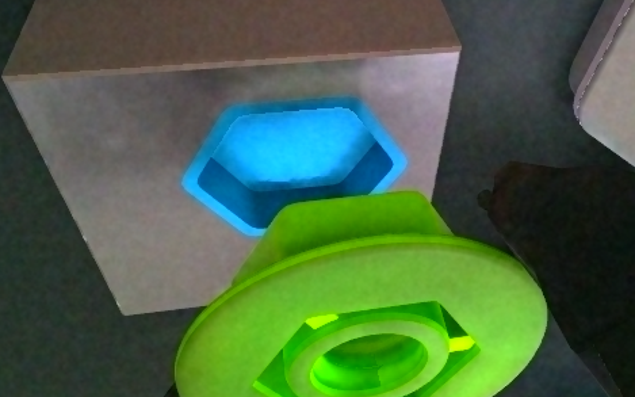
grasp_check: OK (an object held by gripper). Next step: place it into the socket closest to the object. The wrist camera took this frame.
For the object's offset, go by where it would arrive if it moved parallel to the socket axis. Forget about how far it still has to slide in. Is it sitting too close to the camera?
Yes
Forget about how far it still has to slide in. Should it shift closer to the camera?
No
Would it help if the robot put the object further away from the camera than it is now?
Yes
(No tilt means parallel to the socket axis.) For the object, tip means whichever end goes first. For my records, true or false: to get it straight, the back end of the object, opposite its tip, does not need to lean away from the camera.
False
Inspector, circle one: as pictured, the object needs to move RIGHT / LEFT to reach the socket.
Left
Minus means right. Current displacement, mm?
-5.3 mm
